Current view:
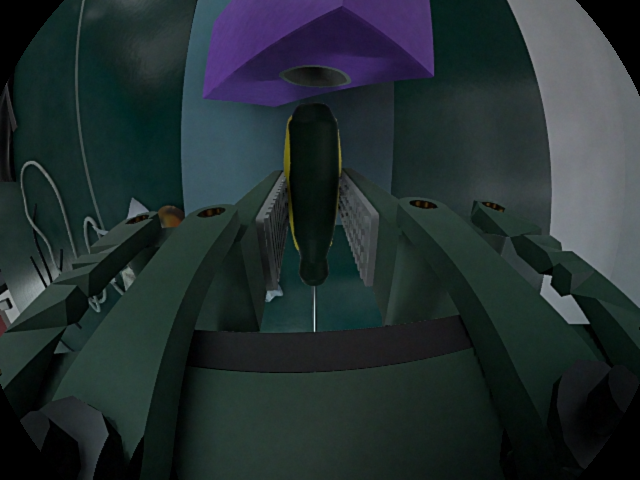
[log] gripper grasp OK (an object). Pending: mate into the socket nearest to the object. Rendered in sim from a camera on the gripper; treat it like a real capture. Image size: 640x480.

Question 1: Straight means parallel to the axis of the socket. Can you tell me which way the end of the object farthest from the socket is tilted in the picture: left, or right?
Right
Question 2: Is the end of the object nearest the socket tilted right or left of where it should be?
left
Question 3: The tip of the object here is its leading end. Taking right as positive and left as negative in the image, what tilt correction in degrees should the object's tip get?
3°
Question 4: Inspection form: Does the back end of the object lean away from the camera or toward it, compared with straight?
The back end leans 5° away from the camera.
